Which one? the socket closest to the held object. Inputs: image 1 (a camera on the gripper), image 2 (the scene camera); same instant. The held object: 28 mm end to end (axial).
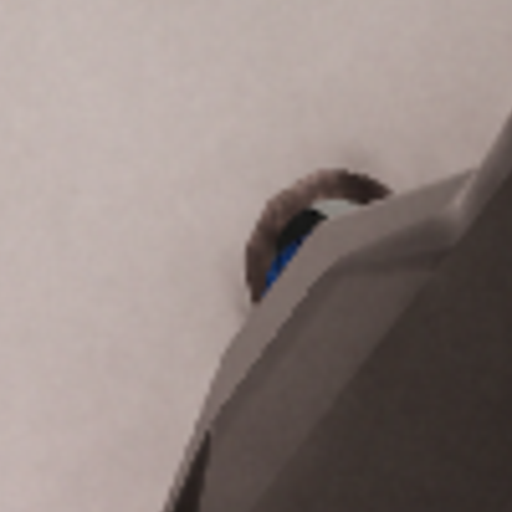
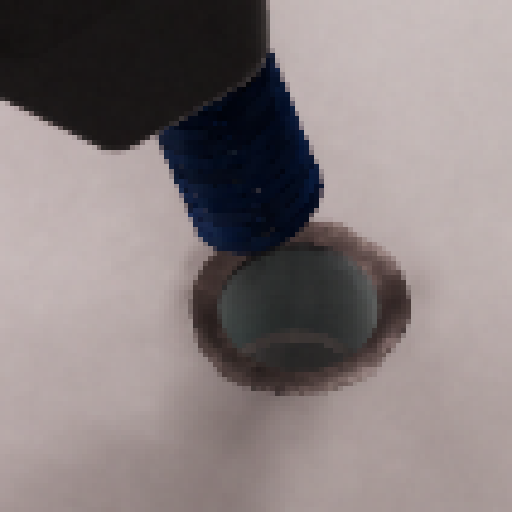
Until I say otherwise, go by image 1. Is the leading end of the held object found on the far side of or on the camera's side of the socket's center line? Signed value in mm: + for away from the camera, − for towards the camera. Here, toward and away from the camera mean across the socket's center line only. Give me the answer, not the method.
-3.5
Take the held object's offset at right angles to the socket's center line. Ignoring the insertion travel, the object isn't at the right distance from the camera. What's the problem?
It's too close to the camera.
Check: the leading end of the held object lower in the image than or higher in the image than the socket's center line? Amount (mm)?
lower, 1.1 mm
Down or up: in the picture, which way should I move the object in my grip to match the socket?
up
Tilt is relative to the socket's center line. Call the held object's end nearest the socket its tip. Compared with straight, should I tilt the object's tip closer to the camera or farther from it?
Closer to the camera.
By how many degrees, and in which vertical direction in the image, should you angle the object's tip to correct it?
13° down
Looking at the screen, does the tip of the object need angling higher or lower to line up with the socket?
Lower
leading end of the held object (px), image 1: (325, 290)
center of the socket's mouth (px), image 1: (337, 272)
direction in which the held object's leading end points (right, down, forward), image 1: [-0.20, -0.11, 0.97]
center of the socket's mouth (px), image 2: (298, 307)
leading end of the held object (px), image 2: (258, 203)
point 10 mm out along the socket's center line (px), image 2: (301, 205)
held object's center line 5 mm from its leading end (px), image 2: (236, 149)
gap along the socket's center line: 6.5 mm
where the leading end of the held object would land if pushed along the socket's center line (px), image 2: (257, 269)
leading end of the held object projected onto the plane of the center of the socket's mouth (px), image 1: (287, 290)
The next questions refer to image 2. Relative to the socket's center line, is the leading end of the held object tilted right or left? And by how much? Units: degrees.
right, 15°
